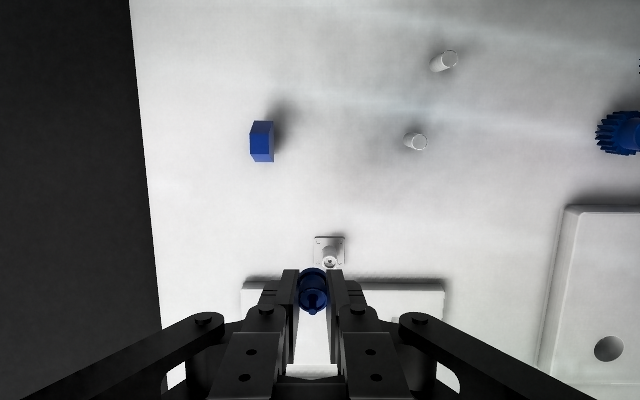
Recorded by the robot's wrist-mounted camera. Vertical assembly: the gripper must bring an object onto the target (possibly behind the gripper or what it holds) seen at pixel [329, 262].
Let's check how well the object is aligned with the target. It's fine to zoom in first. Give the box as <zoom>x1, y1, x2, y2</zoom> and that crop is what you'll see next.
<zoom>250, 220, 360, 330</zoom>
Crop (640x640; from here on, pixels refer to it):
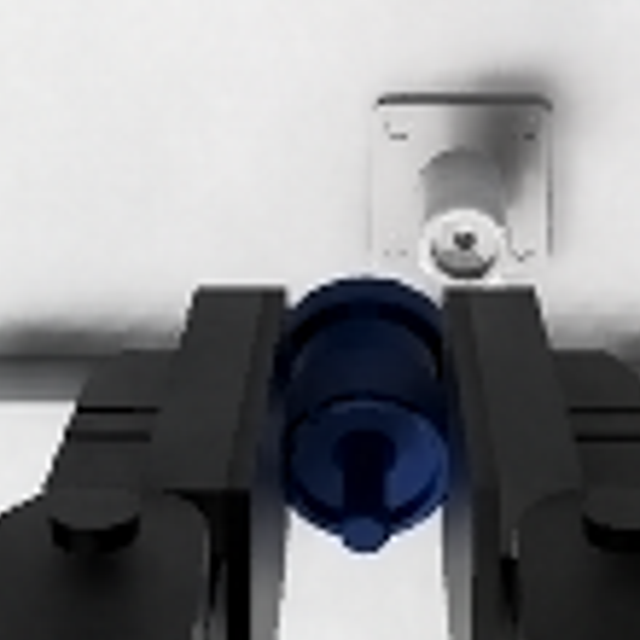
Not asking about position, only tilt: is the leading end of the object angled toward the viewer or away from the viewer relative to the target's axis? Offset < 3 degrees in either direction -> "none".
toward
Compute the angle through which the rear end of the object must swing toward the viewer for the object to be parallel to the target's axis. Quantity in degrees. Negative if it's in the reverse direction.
9
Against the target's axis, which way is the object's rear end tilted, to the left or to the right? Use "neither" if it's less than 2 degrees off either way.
neither
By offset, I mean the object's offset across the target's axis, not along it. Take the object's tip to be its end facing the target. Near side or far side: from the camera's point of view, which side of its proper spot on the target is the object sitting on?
Near side
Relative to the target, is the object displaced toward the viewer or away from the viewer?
Toward the viewer
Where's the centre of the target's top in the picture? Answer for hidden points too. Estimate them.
(465, 249)
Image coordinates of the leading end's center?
(365, 349)
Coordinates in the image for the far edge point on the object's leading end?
(367, 423)
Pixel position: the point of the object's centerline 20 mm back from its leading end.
(364, 520)
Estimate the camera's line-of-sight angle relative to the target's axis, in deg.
23 degrees
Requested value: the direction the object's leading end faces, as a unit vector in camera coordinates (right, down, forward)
[-0.02, -0.39, 0.92]
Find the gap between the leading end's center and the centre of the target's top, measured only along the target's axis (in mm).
26.7 mm
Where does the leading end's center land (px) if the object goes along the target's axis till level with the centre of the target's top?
(370, 217)
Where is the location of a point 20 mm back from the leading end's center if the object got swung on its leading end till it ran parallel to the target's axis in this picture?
(360, 479)
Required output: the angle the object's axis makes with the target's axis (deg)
10 degrees
